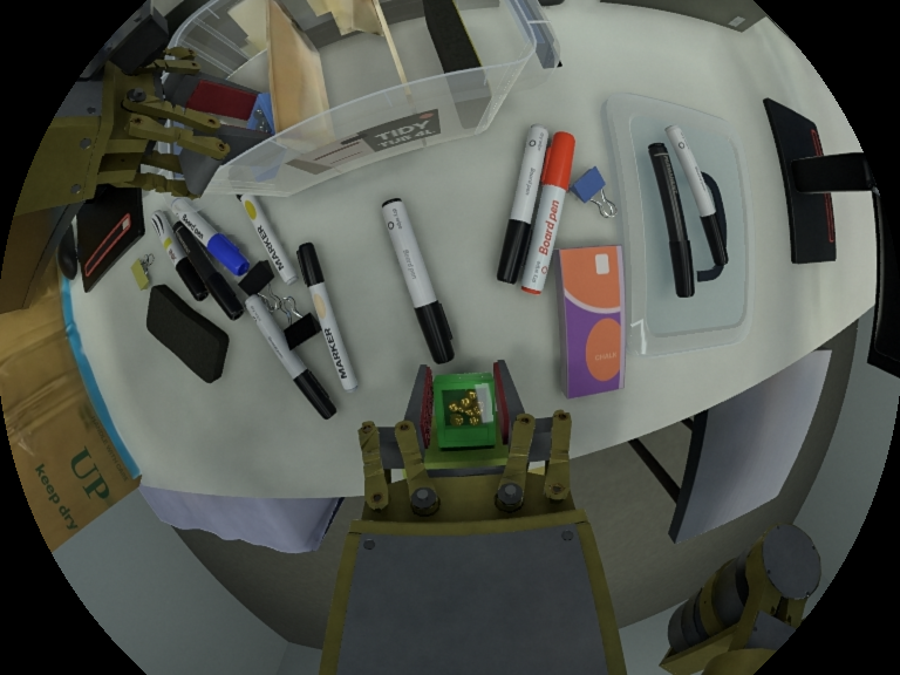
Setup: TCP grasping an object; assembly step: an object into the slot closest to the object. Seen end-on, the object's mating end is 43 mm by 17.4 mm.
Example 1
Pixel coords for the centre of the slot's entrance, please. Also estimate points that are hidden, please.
x=467, y=443
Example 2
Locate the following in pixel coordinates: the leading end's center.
x=466, y=441
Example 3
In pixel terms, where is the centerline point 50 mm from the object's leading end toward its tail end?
x=463, y=382
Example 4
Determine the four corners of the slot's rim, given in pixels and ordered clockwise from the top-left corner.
x=439, y=438, x=494, y=435, x=497, y=448, x=438, y=452
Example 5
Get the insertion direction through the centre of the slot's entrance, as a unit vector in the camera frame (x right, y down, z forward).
[0.09, 0.96, 0.25]
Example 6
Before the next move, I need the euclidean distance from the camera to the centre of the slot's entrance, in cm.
24.4 cm
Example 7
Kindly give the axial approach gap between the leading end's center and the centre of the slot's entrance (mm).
0.9 mm
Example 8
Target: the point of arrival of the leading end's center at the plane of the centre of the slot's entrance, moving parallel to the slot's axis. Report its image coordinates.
x=467, y=441
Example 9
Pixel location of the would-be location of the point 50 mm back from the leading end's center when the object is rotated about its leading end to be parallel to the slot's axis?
x=462, y=382
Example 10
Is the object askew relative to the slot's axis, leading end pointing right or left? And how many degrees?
Left, 1°
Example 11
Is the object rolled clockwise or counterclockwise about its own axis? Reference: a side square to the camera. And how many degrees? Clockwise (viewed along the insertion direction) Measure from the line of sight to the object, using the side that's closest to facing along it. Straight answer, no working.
Clockwise, 1°
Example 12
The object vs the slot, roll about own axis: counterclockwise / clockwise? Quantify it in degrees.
Clockwise, 1°
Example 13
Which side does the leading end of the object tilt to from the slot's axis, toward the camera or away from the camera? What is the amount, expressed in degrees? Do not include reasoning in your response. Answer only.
0°
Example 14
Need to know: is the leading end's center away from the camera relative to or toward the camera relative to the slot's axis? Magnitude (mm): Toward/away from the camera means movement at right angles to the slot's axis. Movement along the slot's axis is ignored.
Away, 2.3 mm
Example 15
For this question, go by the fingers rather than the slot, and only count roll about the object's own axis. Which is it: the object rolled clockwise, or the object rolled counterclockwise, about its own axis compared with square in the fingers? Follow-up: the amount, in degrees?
Clockwise, 1°
